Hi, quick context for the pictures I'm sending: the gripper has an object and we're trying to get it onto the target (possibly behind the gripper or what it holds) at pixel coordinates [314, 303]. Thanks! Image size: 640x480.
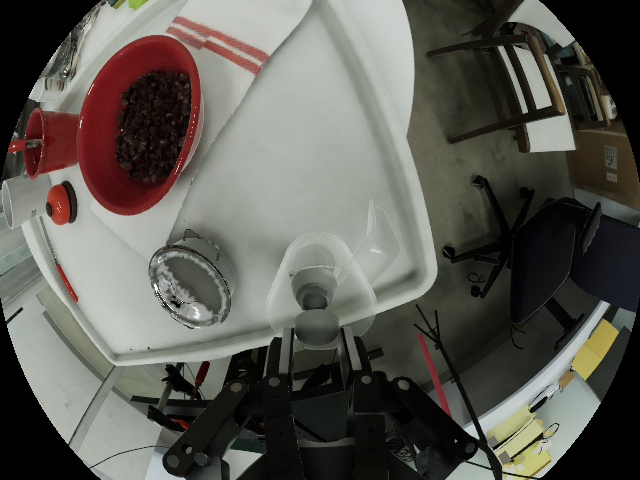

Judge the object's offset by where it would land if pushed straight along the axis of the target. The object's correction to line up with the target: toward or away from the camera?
Away
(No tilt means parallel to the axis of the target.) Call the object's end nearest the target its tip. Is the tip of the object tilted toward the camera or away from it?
toward
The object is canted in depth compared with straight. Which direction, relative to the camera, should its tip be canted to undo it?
Away from the camera
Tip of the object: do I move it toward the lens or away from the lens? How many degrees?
Away from the lens, 10°
